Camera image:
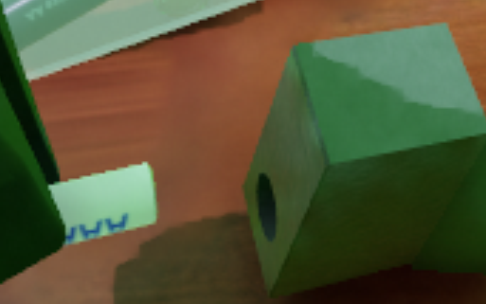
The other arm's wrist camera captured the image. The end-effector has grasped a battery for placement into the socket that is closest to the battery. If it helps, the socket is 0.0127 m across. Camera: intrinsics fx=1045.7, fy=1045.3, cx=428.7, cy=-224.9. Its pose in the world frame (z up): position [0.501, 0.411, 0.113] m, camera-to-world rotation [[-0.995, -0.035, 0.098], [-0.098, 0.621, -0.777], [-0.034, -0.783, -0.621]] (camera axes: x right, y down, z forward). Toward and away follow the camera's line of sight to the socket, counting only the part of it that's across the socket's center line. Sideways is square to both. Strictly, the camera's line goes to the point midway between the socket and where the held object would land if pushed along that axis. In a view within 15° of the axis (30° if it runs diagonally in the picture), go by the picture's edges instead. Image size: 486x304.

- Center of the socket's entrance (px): [266, 206]
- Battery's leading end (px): [153, 192]
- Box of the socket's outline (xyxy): [256, 172, 276, 242]
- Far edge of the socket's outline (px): [257, 208]
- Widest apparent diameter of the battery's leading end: 60 px
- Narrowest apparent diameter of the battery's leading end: 6 px
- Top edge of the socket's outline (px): [262, 171]
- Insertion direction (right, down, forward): [0.90, -0.02, 0.44]
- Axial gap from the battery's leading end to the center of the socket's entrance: 22.1 mm
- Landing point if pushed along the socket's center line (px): [271, 168]
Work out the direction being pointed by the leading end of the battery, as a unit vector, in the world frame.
[-0.87, -0.44, -0.20]
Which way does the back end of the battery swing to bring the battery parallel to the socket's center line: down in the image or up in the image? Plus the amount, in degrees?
Up, 2°
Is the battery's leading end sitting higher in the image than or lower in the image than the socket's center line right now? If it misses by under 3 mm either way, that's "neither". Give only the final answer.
Higher
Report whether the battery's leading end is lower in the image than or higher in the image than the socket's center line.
Higher
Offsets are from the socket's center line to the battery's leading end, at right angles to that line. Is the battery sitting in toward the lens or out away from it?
in
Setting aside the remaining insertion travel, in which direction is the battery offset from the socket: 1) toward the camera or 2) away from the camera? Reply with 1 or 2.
1
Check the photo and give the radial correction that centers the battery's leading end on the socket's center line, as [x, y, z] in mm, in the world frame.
[1.5, 2.8, -8.8]
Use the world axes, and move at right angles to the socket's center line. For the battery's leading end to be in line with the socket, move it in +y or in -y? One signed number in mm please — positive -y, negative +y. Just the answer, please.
-2.8
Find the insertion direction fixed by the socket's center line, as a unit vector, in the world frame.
[-0.85, -0.44, -0.29]
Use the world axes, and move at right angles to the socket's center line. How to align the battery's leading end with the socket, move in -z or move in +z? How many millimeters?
-z, 8.8 mm
